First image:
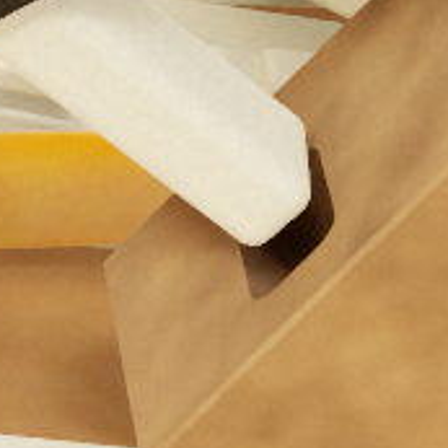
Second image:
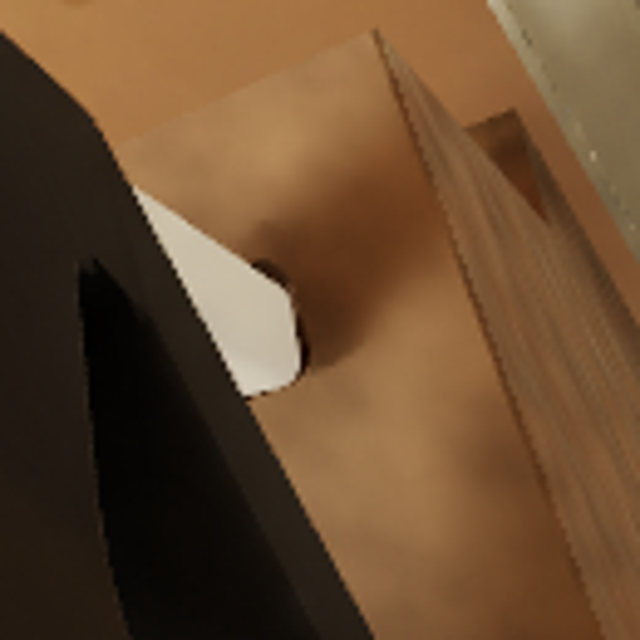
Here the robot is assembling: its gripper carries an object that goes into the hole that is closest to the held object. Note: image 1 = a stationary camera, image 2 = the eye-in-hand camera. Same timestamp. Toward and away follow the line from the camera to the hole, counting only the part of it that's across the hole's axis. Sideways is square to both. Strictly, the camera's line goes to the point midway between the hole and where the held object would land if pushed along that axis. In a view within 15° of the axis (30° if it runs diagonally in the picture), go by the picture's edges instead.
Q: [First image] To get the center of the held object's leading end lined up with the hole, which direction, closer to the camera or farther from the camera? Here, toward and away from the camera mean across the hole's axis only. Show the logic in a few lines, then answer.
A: The first image: leading end at (284, 190), hole at (284, 222)
The second image: leading end at (224, 354), hole at (210, 344)
Let g be the gap along the axis, d the offset away from the first image's camera, and s the offset downward in the first image
s ≈ -2.0 mm
In the first image it looks 1.6 mm out along the axis: 0.9 g + 0.43 d = 1.6
In the second image it looks 0.0 mm across the axis (down is positive): -0.92 d - 0.38 s = 0.0
Solving: g = 1.4 mm, d = 0.8 mm
Answer: closer
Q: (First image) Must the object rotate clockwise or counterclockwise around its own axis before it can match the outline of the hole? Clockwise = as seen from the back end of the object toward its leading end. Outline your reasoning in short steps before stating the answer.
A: Across its leading end, its midline runs from (251, 218) to (317, 162)
Matched to the hole, that would run from (252, 221) to (316, 159)
So it's rolled about 6° clockwise
Answer: counterclockwise
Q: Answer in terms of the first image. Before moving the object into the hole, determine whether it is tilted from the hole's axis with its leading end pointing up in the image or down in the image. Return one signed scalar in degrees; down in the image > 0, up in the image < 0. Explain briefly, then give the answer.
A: Leading end at (284, 190)
20 mm back along its center line: (98, 47)
If it were straight, that would be at (96, 48)
The difference has a component of 1.8 px up in the image
At about 13.1 px/mm, that's 1.8 / 13.1 = 0.1 mm
Its back end leans asin(0.1 / 20) = 0° that way
Answer: 0
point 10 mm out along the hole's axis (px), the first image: (191, 152)
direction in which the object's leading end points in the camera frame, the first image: [0.69, 0.58, 0.44]
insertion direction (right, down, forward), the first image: [0.70, 0.57, 0.43]
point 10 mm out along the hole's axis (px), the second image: (143, 304)
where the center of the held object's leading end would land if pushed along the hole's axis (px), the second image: (233, 359)
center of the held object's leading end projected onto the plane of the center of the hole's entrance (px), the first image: (296, 199)
